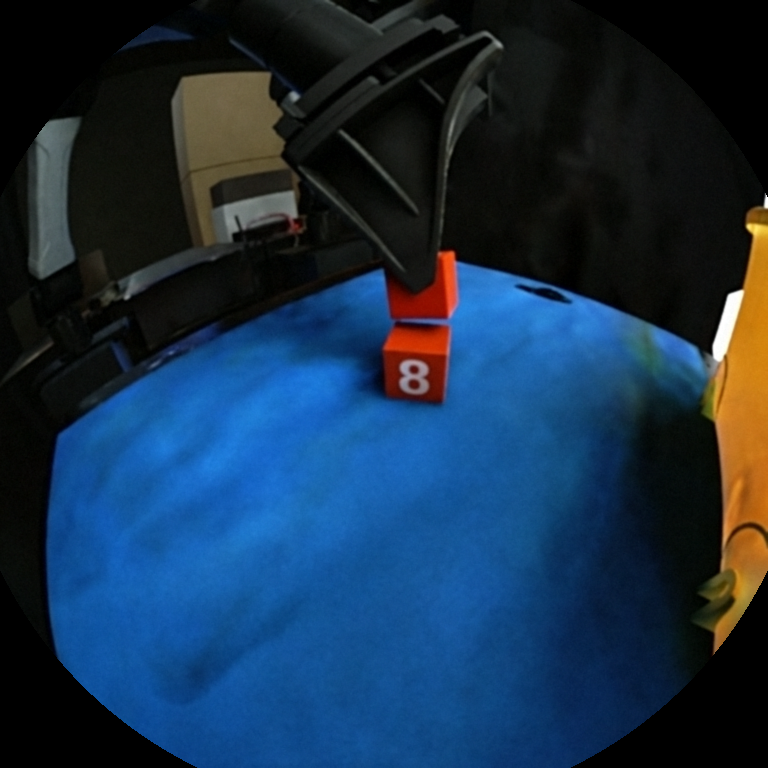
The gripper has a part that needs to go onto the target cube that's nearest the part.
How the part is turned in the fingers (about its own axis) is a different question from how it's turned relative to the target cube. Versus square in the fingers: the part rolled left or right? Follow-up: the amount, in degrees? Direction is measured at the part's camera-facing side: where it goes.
left, 10°
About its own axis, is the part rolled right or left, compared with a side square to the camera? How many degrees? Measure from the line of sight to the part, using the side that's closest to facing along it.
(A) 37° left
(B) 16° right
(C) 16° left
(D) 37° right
C
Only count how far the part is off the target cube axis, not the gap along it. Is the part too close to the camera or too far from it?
Too far
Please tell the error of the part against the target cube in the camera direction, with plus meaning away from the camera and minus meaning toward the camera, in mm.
+16.8 mm
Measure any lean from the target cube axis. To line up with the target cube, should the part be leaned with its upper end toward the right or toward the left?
Its upper end should be leaned toward the right.
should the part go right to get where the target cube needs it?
no
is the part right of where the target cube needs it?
yes
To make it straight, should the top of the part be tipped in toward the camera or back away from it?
It should be tipped 8 degrees in toward the camera.
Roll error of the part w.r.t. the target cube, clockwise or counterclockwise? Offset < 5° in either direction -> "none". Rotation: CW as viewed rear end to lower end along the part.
clockwise
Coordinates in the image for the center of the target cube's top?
[418, 335]
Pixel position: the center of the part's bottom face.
[426, 311]
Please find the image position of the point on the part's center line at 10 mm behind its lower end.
[424, 292]
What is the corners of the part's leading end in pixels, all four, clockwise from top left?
[389, 320], [407, 304], [458, 303], [448, 320]
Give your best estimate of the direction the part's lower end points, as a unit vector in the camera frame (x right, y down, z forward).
[0.14, 0.86, 0.48]
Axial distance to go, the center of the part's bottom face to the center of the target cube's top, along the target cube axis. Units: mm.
5.5 mm
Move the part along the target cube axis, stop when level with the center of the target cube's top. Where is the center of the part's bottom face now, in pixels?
[426, 320]
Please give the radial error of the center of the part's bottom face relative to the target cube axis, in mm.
17.2 mm
